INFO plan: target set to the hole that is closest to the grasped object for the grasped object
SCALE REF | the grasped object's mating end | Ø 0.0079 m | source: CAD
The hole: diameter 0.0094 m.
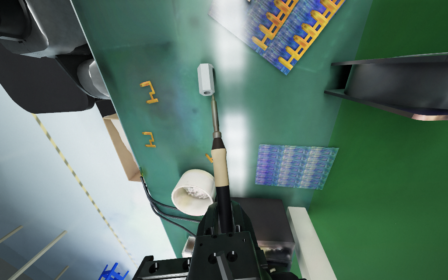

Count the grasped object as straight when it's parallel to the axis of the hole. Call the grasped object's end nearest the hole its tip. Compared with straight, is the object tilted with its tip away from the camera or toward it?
It's tilted with its tip away from the camera.
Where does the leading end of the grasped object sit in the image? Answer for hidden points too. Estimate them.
[212, 94]
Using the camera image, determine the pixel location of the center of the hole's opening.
[207, 92]
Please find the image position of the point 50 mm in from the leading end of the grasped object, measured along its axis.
[216, 128]
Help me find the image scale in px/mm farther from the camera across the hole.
0.3
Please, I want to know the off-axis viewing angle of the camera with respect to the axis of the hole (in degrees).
64.2°
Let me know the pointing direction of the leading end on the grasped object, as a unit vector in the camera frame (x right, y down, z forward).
[-0.11, -0.98, 0.19]
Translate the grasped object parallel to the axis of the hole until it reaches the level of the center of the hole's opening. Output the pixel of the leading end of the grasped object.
[212, 92]
